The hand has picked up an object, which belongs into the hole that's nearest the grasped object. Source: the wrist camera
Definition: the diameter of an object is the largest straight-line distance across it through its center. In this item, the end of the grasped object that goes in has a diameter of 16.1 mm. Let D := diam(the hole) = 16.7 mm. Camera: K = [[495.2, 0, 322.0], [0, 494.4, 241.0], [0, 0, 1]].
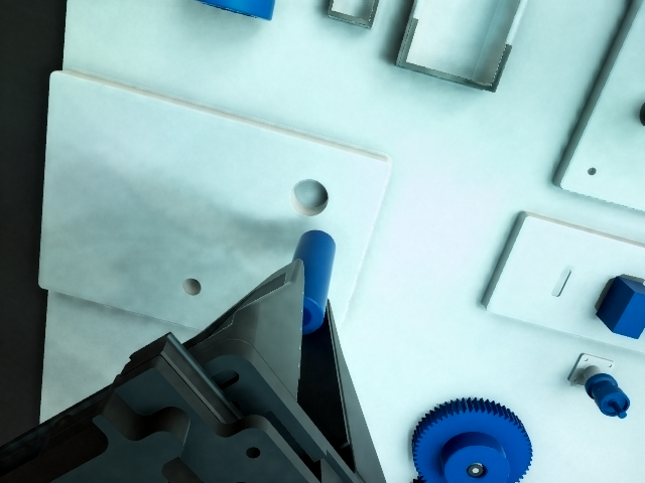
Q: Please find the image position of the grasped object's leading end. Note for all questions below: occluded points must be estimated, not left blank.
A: (316, 246)
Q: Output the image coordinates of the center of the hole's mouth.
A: (308, 198)
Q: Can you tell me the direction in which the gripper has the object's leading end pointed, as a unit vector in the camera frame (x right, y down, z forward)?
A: [0.11, -0.45, 0.89]
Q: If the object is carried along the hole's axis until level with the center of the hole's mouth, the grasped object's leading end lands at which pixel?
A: (320, 231)
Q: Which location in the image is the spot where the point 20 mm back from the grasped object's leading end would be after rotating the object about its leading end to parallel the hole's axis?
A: (312, 265)
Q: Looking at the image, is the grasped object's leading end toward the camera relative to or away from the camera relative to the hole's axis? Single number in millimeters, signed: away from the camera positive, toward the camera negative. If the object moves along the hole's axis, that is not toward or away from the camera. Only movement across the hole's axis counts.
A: 13.6
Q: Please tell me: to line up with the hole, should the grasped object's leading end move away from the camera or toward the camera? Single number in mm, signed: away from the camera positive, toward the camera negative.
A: -13.6
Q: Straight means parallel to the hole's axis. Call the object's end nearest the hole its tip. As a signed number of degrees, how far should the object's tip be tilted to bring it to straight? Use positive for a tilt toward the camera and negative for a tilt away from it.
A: -6.9°
